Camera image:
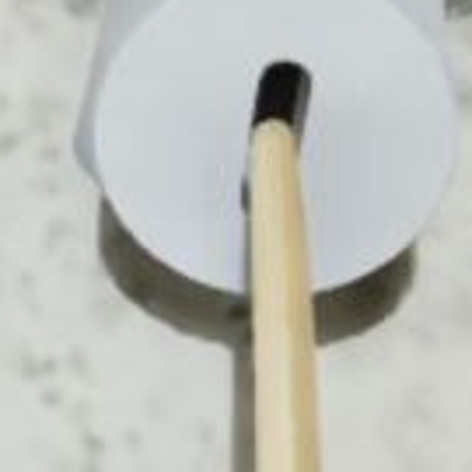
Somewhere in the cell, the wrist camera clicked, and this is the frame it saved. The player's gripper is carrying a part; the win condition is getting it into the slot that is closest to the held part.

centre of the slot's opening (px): [275, 141]
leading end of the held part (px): [279, 175]
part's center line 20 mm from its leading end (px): [278, 269]
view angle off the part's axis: 29°

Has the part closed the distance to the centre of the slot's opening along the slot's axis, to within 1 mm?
no
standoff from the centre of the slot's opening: 2.9 mm
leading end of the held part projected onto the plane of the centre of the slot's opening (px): [279, 162]
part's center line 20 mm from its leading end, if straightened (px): [279, 268]

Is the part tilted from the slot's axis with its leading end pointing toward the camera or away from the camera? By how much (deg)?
0°

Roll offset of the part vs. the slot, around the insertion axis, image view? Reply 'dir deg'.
ccw 16

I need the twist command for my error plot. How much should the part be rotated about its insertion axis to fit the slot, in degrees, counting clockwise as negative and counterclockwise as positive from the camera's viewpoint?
-16°

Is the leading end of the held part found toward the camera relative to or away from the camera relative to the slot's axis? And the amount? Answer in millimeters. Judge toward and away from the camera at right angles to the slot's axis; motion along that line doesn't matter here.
away, 2.6 mm

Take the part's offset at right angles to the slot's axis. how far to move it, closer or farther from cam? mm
closer, 2.6 mm

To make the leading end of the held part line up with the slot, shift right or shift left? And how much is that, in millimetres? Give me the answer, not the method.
left, 0.5 mm
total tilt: 0°
